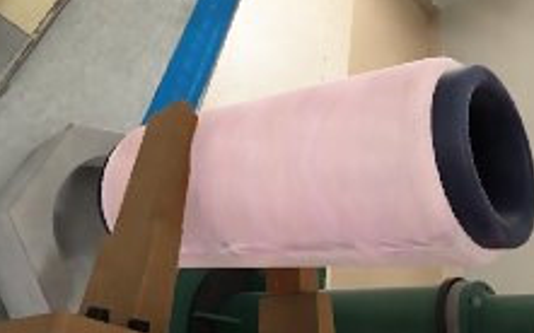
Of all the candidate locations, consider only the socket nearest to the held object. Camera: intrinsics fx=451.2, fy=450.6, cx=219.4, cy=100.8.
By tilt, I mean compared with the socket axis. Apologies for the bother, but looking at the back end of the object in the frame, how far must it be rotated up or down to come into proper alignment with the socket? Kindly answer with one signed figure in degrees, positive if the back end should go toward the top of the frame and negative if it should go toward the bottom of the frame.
+6°
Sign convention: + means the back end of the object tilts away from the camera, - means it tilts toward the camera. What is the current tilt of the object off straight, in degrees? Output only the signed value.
-4
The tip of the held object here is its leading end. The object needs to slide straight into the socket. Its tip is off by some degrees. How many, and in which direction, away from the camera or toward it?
4 degrees, away from the camera.
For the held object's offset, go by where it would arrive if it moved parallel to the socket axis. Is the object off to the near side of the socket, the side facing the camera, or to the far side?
far
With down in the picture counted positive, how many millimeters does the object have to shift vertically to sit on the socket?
4.4 mm
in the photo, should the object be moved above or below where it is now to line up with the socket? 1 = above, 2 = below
2
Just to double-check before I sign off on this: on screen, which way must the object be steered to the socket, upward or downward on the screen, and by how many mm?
Downward, 4.4 mm
